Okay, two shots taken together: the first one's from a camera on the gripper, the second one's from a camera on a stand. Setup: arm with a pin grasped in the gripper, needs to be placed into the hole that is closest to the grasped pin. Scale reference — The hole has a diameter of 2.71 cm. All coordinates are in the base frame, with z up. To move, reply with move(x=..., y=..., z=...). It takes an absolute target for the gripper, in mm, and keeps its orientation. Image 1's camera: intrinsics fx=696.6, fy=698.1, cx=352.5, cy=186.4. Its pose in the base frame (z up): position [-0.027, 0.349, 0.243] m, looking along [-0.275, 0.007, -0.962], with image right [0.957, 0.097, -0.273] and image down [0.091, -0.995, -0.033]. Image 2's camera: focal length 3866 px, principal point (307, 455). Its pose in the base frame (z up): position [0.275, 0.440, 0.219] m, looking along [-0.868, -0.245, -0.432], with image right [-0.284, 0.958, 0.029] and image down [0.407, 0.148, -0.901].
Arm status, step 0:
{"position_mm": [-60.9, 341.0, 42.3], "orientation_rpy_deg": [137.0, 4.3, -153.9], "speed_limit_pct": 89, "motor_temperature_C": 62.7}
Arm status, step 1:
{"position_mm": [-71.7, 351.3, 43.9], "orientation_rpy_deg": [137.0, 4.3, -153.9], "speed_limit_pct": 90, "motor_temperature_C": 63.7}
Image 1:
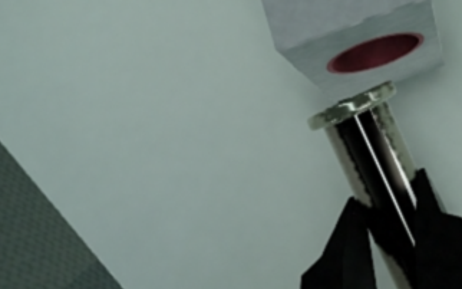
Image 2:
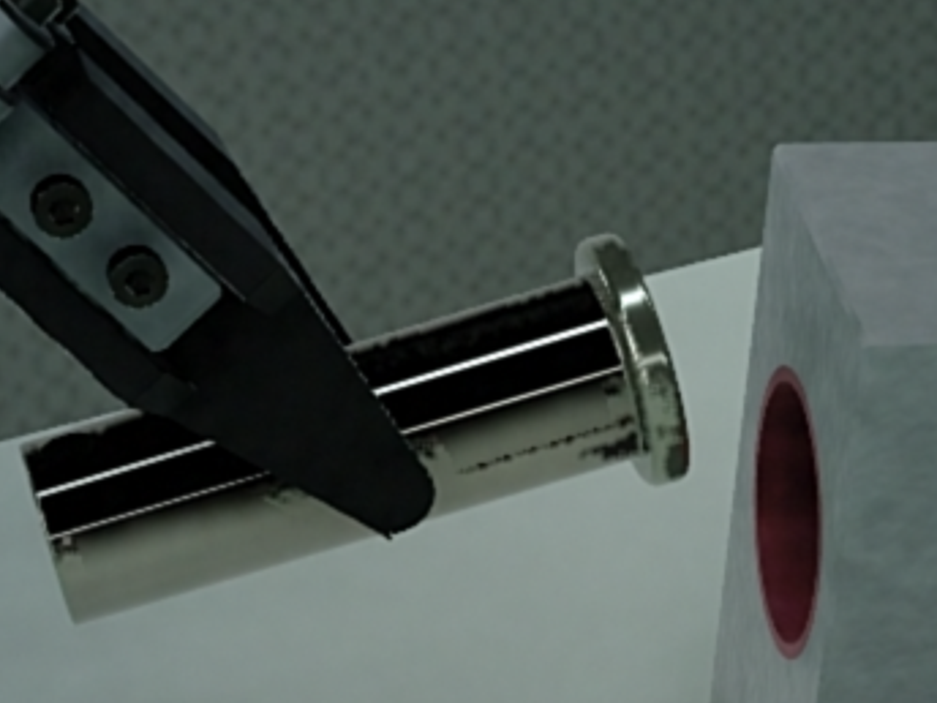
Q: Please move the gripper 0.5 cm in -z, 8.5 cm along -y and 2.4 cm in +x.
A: move(x=-47.7, y=266.3, z=38.9)
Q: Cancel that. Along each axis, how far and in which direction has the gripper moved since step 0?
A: [-10.8, 10.3, 1.6]
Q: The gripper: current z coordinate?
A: 43.9
